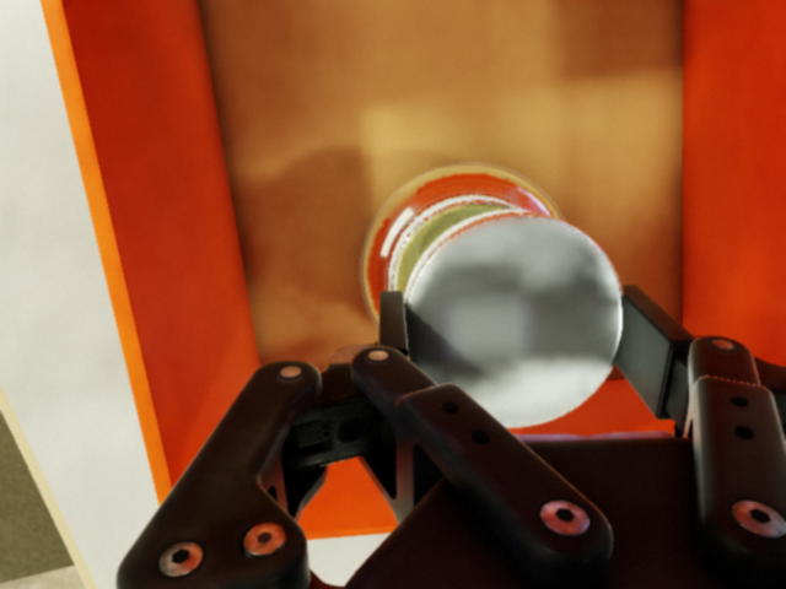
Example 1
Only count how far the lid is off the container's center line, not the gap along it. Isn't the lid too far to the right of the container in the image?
Yes
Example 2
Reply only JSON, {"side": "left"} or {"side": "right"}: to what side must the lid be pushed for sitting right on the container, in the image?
{"side": "left"}
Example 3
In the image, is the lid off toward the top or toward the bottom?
Bottom
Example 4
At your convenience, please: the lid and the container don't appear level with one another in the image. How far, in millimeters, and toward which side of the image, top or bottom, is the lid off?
Toward the bottom, 4.1 mm
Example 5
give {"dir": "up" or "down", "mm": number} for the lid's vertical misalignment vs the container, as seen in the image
{"dir": "down", "mm": 4.1}
